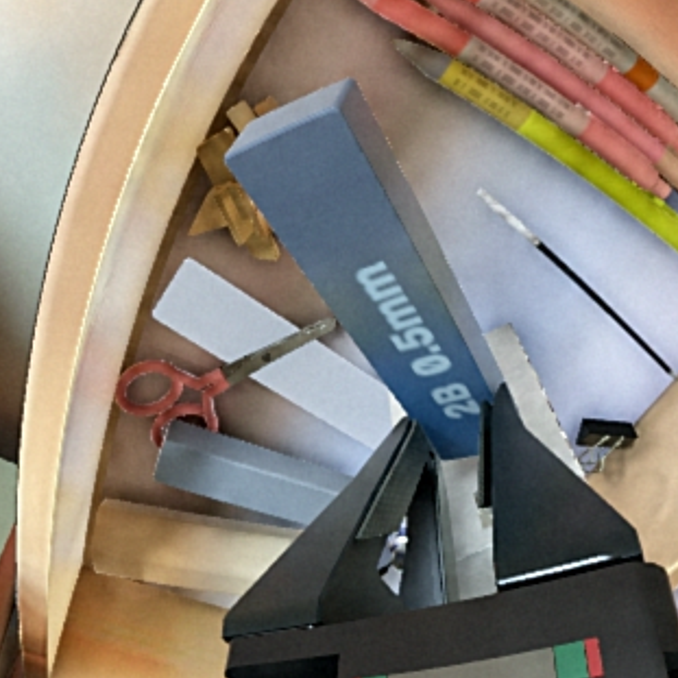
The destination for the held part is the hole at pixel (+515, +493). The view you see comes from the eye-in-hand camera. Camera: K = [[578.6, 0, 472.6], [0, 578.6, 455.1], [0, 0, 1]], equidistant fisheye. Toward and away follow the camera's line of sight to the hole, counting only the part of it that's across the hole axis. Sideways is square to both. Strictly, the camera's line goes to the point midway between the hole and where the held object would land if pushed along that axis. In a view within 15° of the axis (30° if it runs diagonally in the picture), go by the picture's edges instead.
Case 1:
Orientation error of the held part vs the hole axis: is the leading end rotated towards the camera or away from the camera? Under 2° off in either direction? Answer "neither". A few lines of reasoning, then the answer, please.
Leading end at [480, 435]
50 mm back along its center line: [407, 314]
If it were straight, that would be at [392, 296]
The difference has a component of 18.7 px towards the camera
At about 1.8 px/mm, that's 18.7 / 1.8 = 10.4 mm
Its tail end leans asin(10.4 / 50) = 12° that way, so its leading end points away from the camera
=> away
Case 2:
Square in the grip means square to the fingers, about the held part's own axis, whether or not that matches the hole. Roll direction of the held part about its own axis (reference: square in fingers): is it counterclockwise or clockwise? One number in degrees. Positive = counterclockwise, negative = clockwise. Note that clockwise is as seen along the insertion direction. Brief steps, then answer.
Across its leading end, its midline runs from [442, 442] to [520, 429]
Square in the fingers, that would run from [442, 446] to [519, 424]
So it's rolled about 8° clockwise
=> -8
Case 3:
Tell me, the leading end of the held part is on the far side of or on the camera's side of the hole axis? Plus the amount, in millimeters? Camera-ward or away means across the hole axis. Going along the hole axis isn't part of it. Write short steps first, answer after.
Leading end at [480, 435], hole at [515, 493]
Gap along the axis ≈ 12.8 mm
Pushed straight in, it lands at [498, 463]
Its miss has a component of 34.0 px away from the camera
Scale that way ≈ 2.43 px/mm
Offset = 34.0 / 2.43 = 14.0 mm
=> far side, 14.0 mm
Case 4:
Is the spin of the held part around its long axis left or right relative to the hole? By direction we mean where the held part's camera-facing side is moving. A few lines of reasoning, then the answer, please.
Across its leading end, its midline runs from [442, 442] to [520, 429]
Matched to the hole, that would run from [443, 452] to [518, 419]
So it's rolled about 18° left
=> left
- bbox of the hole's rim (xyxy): [473, 458, 561, 530]
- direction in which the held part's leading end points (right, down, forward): [0.33, 0.51, 0.80]
